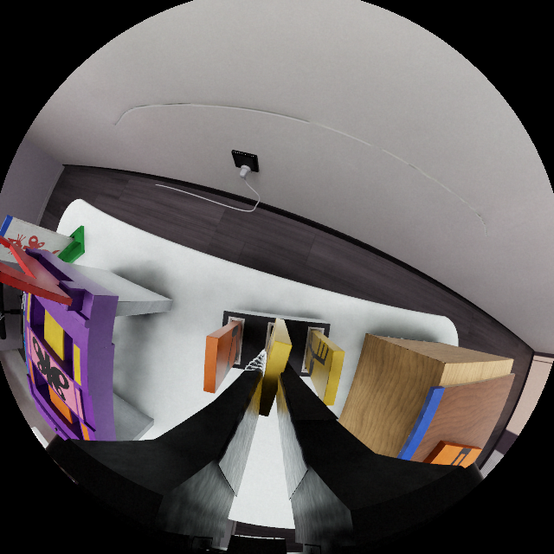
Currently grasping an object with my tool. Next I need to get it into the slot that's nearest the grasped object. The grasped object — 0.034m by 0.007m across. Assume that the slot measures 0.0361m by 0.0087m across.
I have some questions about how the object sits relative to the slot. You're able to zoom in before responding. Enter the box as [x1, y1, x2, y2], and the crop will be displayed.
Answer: [210, 280, 350, 420]
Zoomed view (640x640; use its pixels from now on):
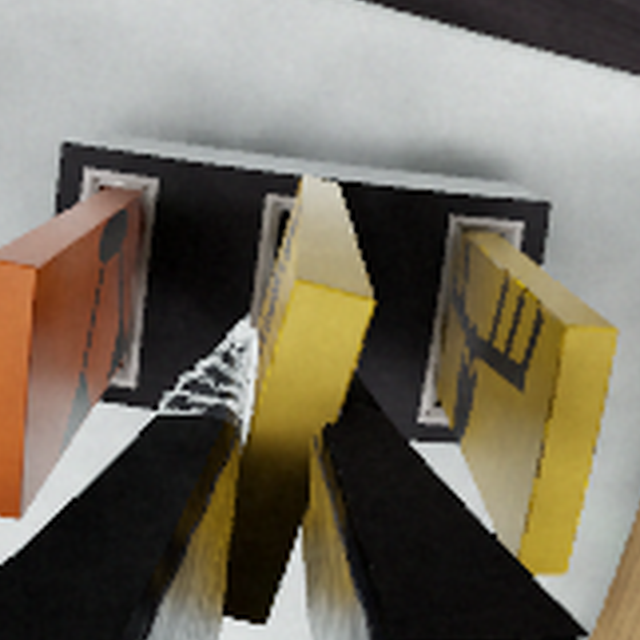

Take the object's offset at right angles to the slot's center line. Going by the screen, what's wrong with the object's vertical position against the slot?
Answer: It's high

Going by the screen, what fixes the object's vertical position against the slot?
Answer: Bring it lower

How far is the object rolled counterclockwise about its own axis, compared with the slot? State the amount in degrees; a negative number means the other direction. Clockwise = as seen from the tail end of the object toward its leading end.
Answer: -9

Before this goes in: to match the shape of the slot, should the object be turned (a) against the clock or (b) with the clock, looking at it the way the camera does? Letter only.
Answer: a

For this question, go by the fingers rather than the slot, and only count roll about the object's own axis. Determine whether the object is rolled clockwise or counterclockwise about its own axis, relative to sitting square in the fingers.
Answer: clockwise

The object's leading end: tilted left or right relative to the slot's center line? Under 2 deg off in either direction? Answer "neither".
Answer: neither

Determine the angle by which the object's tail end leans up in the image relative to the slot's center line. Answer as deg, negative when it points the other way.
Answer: 1
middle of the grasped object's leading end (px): (295, 266)
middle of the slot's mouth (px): (290, 307)
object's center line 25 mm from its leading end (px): (292, 296)
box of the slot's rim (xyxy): [251, 205, 331, 403]
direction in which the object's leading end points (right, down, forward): [0.00, 0.11, 0.99]
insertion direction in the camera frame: [0.00, 0.10, 1.00]
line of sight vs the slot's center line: 15 deg
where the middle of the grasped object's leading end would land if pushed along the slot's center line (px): (295, 265)
